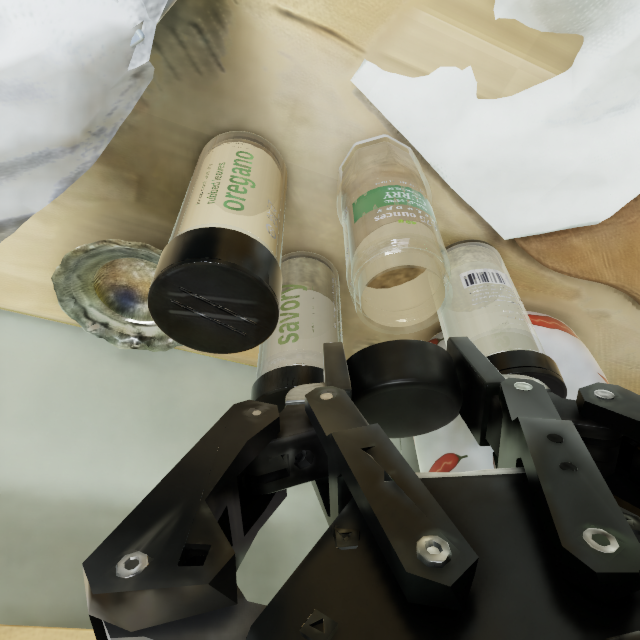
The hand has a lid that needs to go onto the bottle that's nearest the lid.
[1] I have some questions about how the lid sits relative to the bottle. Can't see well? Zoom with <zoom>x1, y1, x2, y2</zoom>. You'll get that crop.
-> <zoom>280, 200, 520, 440</zoom>
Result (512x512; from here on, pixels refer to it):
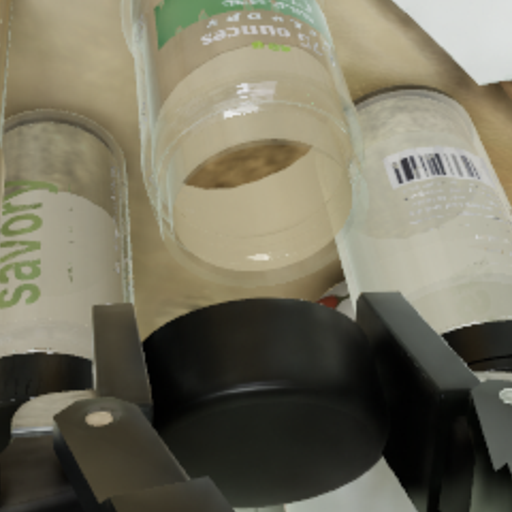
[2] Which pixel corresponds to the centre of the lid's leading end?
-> (247, 367)
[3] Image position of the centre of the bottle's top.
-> (263, 216)
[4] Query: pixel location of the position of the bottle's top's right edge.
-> (369, 197)
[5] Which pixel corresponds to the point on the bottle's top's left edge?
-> (160, 235)
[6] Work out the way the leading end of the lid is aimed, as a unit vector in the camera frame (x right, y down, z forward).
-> [-0.03, -0.78, 0.62]
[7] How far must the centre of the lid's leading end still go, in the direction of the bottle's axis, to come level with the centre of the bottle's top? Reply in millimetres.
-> 25.7 mm
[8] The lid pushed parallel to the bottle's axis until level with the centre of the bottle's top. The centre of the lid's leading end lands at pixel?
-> (230, 258)
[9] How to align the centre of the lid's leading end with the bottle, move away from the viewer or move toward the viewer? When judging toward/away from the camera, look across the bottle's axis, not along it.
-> Toward
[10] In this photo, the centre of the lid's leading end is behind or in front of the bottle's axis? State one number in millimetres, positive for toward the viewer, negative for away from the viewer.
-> -9.2
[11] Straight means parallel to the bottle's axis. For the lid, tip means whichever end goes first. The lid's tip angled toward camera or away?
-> toward
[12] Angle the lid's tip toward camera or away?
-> away
